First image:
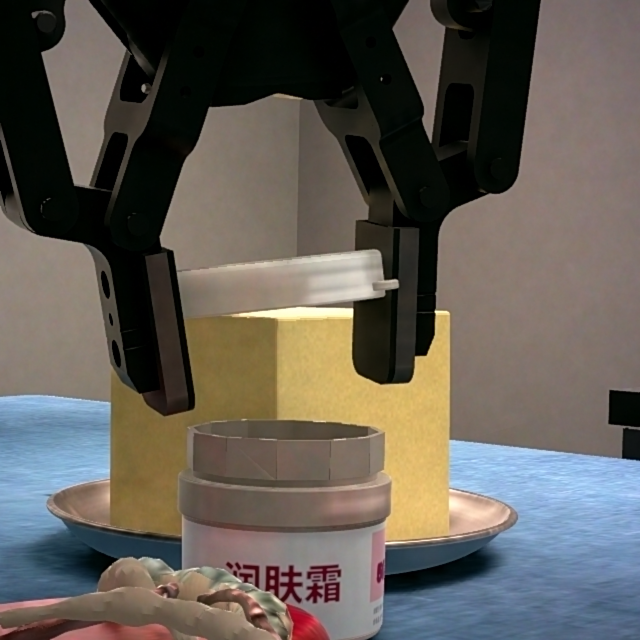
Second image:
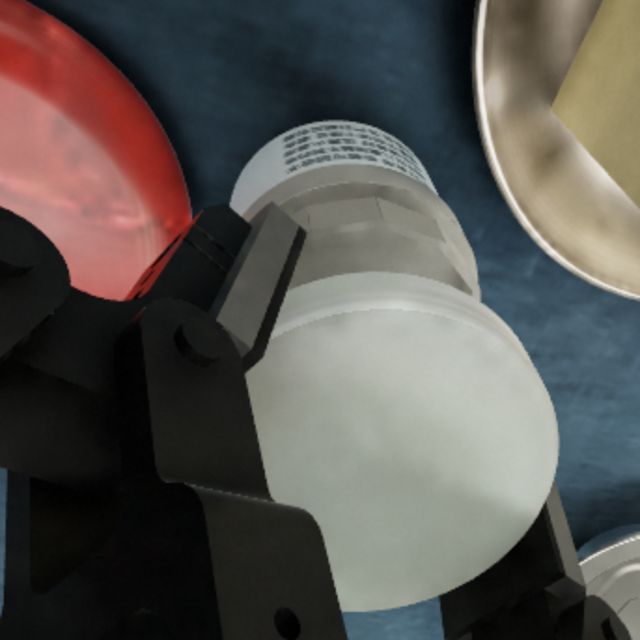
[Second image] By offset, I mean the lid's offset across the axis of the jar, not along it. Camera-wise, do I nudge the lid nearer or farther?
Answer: farther
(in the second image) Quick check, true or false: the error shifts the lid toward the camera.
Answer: True
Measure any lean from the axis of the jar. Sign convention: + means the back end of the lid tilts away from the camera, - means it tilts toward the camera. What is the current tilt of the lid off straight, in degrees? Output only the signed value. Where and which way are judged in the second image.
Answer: -7.2
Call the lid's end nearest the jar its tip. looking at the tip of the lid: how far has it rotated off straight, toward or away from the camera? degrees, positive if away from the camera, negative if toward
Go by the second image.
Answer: +7.2°
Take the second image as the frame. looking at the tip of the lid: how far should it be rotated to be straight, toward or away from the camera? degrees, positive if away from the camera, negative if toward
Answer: -7.2°
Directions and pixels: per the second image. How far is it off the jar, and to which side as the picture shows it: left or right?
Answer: 2 mm to the left
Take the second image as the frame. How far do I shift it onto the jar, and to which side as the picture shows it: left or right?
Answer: 2 mm to the right
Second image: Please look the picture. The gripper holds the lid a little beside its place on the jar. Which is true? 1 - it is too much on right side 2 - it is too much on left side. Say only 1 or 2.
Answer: 2
